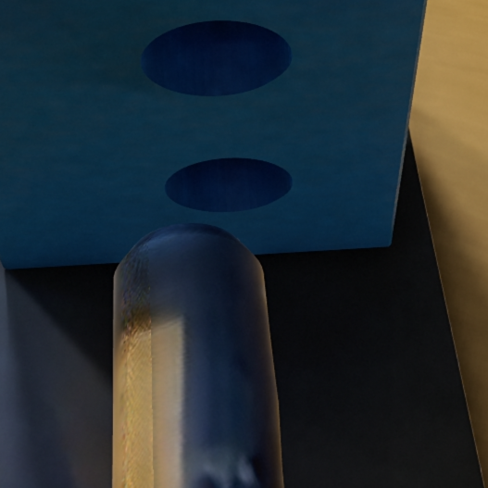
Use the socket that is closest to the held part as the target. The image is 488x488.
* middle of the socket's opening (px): (216, 60)
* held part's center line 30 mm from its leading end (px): (195, 450)
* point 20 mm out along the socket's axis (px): (222, 182)
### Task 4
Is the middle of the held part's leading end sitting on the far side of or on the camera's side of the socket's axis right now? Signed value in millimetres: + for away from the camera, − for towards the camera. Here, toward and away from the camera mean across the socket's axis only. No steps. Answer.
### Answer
3.1
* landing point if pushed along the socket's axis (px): (181, 71)
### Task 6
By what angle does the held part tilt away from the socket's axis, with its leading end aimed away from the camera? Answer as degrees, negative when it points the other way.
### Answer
16
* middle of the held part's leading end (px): (187, 258)
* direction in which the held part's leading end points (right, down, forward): [-0.04, -0.69, 0.73]
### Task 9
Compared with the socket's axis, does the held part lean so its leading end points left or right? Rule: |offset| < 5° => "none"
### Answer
none
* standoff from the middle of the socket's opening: 30.0 mm
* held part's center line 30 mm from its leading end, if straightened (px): (195, 475)
